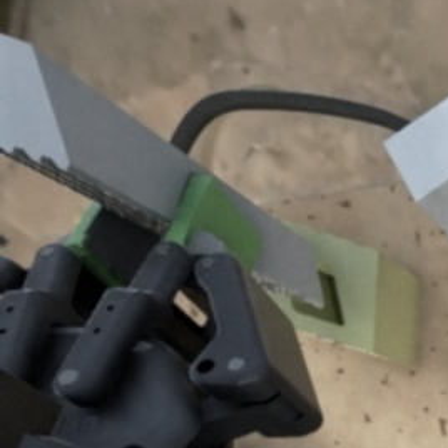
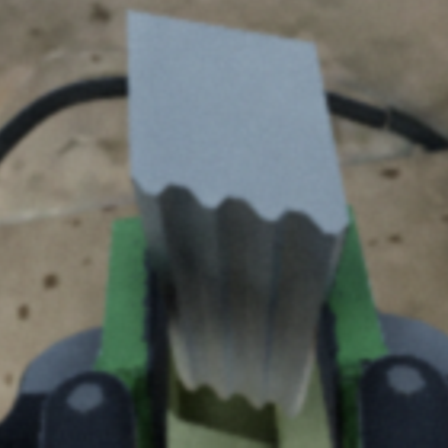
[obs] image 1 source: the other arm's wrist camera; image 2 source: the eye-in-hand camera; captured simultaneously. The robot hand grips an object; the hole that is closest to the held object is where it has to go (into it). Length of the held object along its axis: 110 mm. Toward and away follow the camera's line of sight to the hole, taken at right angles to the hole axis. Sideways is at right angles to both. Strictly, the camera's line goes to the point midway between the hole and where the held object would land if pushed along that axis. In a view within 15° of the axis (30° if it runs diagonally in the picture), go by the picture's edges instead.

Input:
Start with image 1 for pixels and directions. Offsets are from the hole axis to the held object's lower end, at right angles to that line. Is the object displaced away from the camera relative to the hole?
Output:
No

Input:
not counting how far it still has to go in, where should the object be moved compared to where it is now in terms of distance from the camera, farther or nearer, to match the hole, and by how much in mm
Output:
farther, 2.2 mm

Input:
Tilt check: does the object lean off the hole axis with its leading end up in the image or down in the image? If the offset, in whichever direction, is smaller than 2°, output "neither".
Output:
Down
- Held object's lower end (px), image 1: (290, 268)
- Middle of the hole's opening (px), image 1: (311, 288)
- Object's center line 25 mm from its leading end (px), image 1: (249, 244)
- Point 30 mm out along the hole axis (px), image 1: (269, 268)
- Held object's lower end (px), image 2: (232, 336)
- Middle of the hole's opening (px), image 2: (220, 365)
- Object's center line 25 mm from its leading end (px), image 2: (231, 303)
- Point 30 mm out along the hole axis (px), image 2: (216, 342)
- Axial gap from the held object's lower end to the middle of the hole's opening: 19.5 mm
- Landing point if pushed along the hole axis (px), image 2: (234, 351)
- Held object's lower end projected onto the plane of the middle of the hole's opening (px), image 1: (316, 281)

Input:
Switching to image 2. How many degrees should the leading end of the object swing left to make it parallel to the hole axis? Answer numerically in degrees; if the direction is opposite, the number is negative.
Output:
-1
